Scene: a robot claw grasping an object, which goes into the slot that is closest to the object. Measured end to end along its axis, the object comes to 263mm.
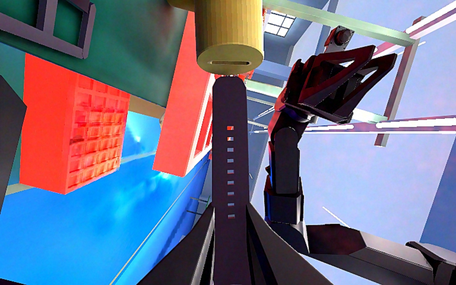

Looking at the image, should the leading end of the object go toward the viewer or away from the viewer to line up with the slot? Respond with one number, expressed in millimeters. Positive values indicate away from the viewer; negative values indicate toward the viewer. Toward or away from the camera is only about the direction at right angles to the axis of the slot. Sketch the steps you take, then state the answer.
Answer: Leading end at [229, 76], slot at [230, 62]
Gap along the axis ≈ 5.6 mm
Pushed straight in, it lands at [228, 67]
Its miss has a component of 4.4 px away from the viewer
Scale that way ≈ 0.79 px/mm
Offset = 4.4 / 0.79 = 5.6 mm
Answer: -5.6
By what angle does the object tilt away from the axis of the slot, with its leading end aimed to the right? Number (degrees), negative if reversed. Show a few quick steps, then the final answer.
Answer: Leading end at [229, 76]
50 mm back along its center line: [231, 161]
If it were straight, that would be at [232, 161]
The difference has a component of 0.4 px to the left
At about 1.69 px/mm, that's 0.4 / 1.69 = 0.2 mm
Its back end leans asin(0.2 / 50) = 0° that way
Answer: 0
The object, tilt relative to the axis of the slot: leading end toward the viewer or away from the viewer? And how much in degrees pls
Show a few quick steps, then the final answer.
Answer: If it were straight, the object would be seen about 69° from end-on
It's seen about 68° from end-on
Its back end leans 69 - 68 = 1° toward the viewer, so its leading end points away from the viewer
Answer: away, 1°
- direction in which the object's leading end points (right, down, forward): [-0.03, -1.00, 0.01]
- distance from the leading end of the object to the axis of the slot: 5.6 mm
